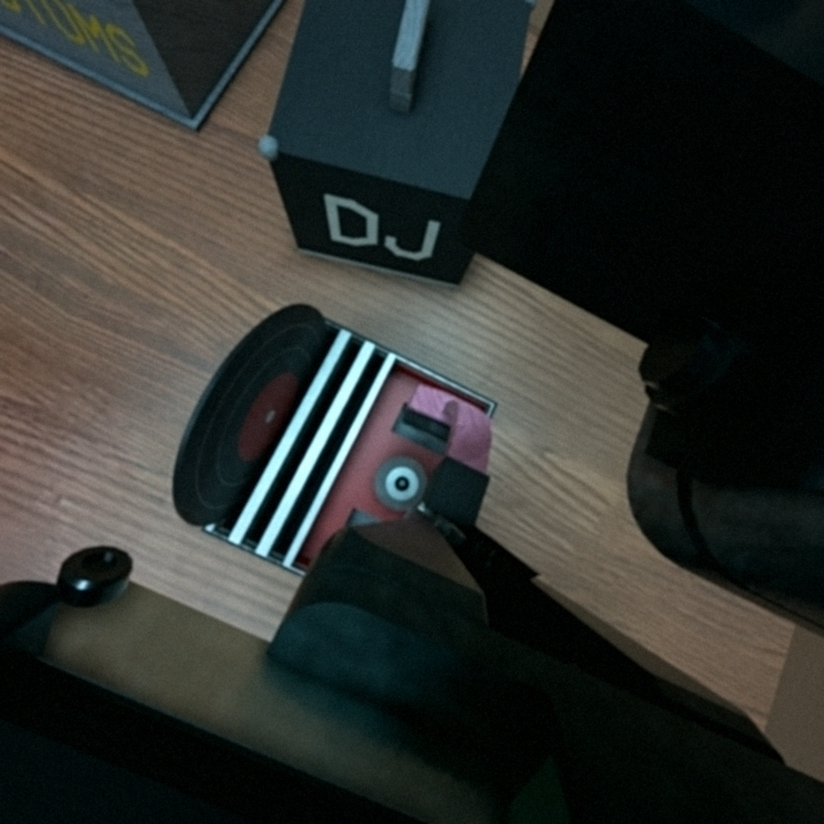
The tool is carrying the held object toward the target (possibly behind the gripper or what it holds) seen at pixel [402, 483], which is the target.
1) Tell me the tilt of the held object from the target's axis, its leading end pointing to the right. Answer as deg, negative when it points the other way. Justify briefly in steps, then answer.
Leading end at (407, 486)
50 mm back along its center line: (415, 504)
If it were straight, that would be at (418, 493)
The difference has a component of 2.4 px to the left
At about 2.15 px/mm, that's 2.4 / 2.15 = 1.1 mm
Its tail end leans asin(1.1 / 50) = 1° that way, so its leading end points to the right
=> +1

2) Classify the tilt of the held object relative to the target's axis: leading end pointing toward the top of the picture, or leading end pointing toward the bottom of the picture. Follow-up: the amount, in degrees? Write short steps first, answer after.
Leading end at (407, 486)
50 mm back along its center line: (415, 504)
If it were straight, that would be at (418, 493)
The difference has a component of 10.3 px toward the bottom of the picture
At about 2.21 px/mm, that's 10.3 / 2.21 = 4.7 mm
Its tail end leans asin(4.7 / 50) = 5° that way, so its leading end points toward the top of the picture
=> up, 5 degrees
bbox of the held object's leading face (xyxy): [350, 398, 462, 578]
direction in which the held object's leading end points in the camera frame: [-0.09, 0.04, 1.00]
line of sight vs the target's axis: 6 degrees
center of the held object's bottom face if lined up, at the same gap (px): (407, 487)
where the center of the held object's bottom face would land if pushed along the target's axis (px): (402, 483)
